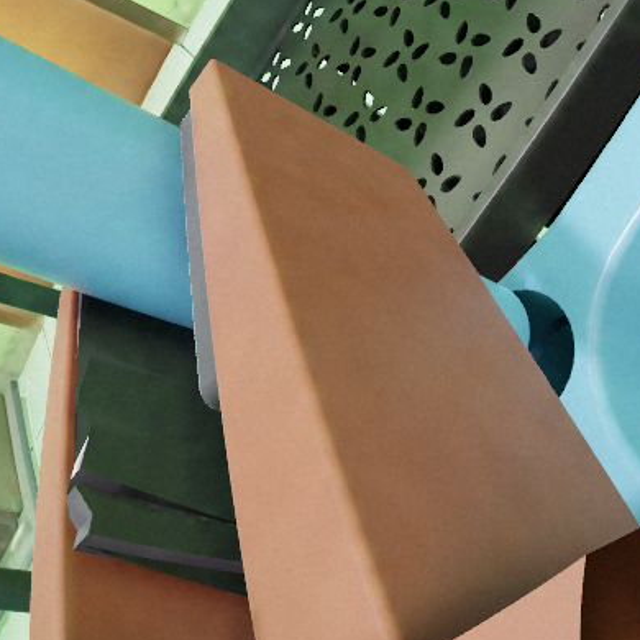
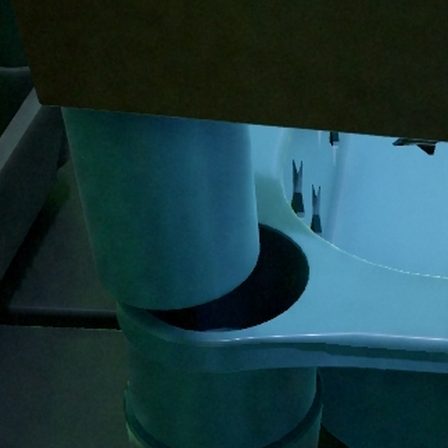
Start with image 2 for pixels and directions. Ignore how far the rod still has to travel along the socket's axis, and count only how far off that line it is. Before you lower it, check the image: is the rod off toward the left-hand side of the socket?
Yes

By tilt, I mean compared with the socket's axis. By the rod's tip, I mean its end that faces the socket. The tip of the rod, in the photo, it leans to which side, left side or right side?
right

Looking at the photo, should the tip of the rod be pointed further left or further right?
It should be pointed further left.

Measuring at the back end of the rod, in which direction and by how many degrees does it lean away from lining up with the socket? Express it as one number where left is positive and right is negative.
+4.3°

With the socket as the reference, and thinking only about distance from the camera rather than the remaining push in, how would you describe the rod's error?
Closer to the camera than the target

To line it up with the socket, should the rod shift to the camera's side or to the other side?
the other side

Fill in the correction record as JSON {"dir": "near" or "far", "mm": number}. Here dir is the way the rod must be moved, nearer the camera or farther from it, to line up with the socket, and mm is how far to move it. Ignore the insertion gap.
{"dir": "far", "mm": 0.6}

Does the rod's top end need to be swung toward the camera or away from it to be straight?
The top end needs to be swung toward the camera.

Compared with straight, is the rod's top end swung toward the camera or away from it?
The top end is swung away from the camera.
